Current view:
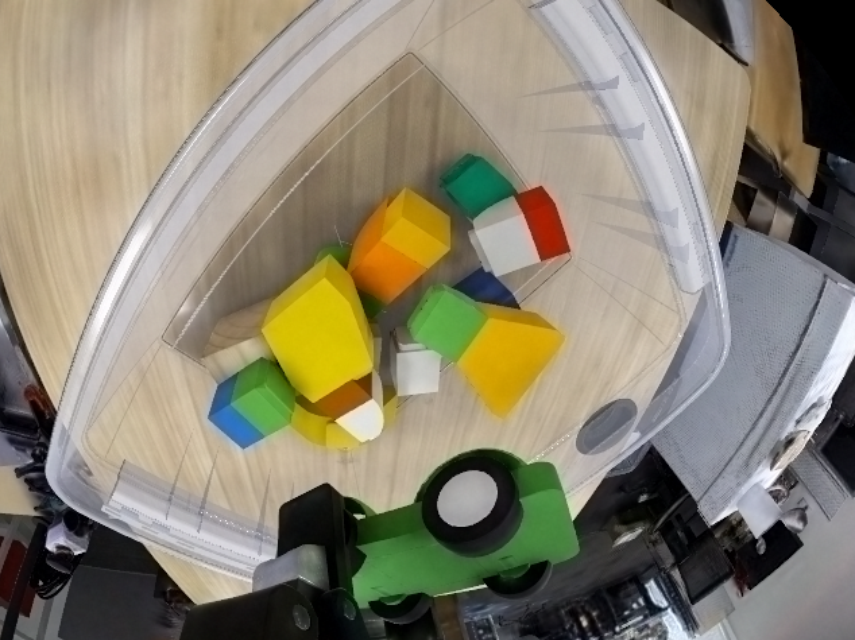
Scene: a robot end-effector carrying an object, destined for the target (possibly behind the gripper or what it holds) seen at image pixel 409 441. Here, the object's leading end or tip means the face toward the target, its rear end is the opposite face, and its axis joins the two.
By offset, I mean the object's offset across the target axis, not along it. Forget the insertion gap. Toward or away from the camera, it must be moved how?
Toward the camera
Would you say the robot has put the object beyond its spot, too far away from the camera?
Yes
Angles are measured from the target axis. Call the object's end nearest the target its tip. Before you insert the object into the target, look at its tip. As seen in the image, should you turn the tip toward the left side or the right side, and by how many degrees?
The left side, 9 degrees
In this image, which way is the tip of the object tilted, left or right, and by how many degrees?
Right, 9 degrees
